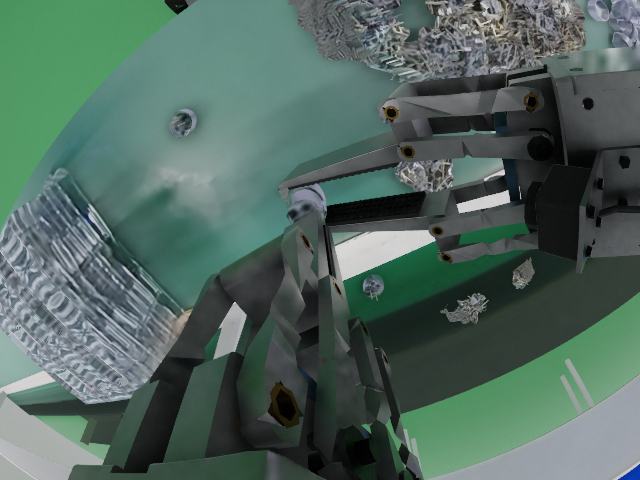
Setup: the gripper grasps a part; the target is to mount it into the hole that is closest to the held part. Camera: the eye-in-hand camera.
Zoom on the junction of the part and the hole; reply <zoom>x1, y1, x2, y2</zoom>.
<zoom>240, 160, 340, 260</zoom>
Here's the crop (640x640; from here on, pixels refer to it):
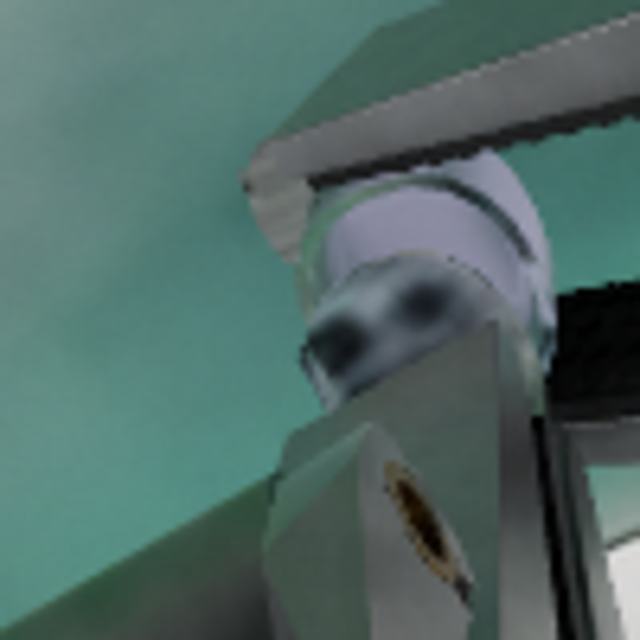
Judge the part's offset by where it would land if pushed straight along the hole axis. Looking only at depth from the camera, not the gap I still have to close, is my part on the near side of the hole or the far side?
It's on the far side.
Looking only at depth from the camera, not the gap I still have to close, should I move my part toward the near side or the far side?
Toward the near side.
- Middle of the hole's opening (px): [428, 305]
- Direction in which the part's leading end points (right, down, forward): [-0.03, -0.42, 0.91]
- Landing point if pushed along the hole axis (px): [428, 339]
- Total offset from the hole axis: 3.5 mm
